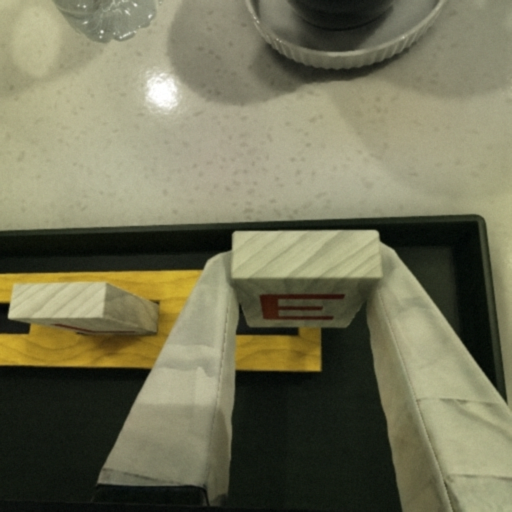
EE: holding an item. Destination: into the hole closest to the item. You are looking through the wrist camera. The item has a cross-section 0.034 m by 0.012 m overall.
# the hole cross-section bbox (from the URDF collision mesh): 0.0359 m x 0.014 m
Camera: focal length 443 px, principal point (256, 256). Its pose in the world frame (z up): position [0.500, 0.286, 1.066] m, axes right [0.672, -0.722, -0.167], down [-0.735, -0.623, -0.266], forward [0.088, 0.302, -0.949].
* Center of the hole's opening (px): (253, 317)
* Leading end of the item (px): (297, 310)
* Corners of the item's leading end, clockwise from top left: (248, 293), (346, 293), (348, 328), (247, 327)
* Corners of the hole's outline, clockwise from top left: (209, 300), (299, 299), (299, 336), (208, 335)
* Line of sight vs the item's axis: 13°
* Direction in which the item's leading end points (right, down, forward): [0.05, 0.35, 0.94]
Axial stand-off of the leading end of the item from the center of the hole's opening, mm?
Unclear when looking along the axis: probably 13 to 32 mm. A side view would settle it.
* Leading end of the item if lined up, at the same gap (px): (243, 310)
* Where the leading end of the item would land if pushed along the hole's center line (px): (301, 318)
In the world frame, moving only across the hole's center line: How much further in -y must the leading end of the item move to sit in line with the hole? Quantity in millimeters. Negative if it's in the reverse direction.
-14.4
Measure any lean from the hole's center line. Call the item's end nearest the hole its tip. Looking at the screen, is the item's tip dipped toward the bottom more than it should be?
Yes
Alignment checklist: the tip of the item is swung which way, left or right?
left
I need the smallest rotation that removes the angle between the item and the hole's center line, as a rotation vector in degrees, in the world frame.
[-2, -8, 0]
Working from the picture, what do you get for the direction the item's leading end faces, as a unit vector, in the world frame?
[-0.14, 0.03, -0.99]
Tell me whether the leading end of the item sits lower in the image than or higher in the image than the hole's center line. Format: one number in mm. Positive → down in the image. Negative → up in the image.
0.7
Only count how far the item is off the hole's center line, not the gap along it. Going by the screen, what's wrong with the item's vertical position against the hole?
It's low
